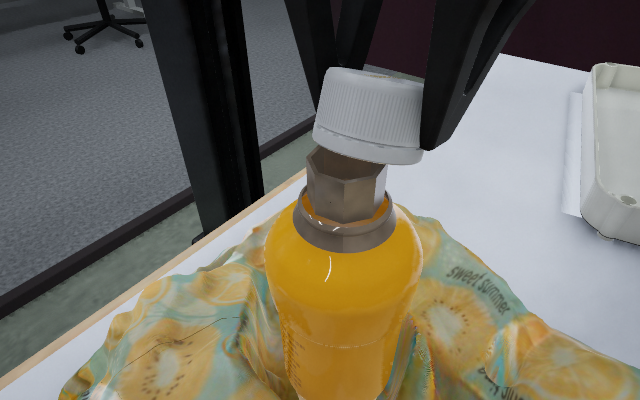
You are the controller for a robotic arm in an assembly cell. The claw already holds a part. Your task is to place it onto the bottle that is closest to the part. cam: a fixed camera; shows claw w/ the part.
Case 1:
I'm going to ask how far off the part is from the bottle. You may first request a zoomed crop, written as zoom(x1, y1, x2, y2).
zoom(250, 30, 470, 250)
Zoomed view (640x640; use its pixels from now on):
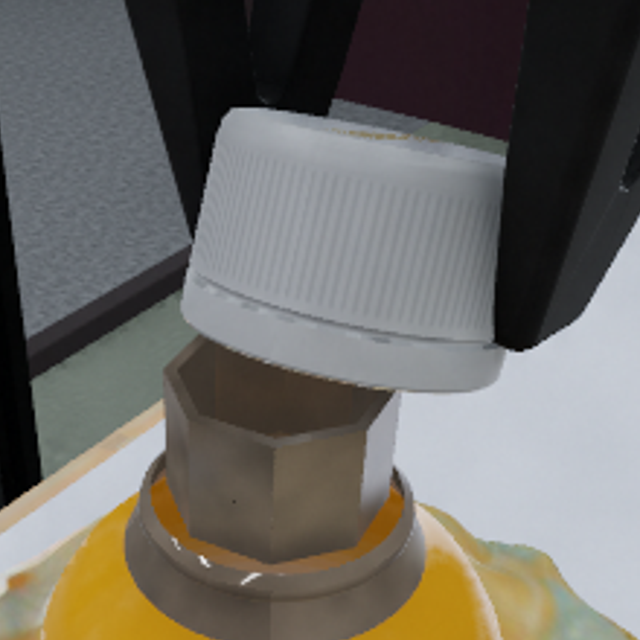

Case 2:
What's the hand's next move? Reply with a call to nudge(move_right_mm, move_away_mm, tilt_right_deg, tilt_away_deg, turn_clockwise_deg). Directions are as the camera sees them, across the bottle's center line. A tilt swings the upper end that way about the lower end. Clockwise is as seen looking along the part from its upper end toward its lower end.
nudge(-5.5, 8.4, -9, -19, 0)

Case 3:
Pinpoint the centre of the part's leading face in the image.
[338, 340]

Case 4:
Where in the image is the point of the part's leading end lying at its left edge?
[180, 308]

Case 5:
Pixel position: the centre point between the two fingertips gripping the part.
[377, 287]

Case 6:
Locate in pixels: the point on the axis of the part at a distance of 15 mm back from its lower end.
[374, 184]

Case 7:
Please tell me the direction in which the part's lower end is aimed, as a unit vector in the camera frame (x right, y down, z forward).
[-0.18, 0.91, 0.37]

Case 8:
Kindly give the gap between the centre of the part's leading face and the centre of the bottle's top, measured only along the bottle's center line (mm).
9.8 mm

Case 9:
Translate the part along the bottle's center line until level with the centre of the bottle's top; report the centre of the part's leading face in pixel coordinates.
[331, 423]
